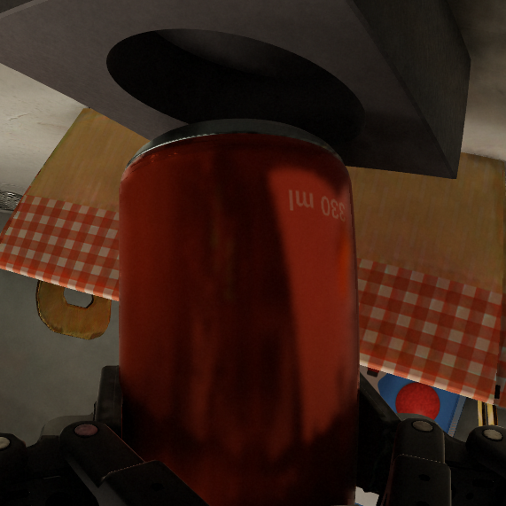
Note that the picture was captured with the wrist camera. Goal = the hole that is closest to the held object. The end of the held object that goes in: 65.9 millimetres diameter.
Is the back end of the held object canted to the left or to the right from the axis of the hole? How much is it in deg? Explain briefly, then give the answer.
Leading end at (233, 154)
50 mm back along its center line: (239, 326)
If it were straight, that would be at (190, 320)
The difference has a component of 48.0 px to the right
At about 3.58 px/mm, that's 48.0 / 3.58 = 13.4 mm
Its back end leans asin(13.4 / 50) = 16° that way, so its leading end points to the left
=> 16° right
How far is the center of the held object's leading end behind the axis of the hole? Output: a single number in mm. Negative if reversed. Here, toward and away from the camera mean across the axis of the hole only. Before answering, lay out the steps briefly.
Leading end at (233, 154), hole at (234, 96)
Gap along the axis ≈ 9.3 mm
Pushed straight in, it lands at (240, 125)
Its miss has a component of 26.5 px away from the viewer
Scale that way ≈ 1.26 px/mm
Offset = 26.5 / 1.26 = 21.0 mm
=> +21.0
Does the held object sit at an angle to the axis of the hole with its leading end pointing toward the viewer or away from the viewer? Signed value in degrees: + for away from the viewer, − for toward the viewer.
+6
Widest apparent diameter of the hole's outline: 266 px
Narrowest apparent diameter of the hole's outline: 100 px
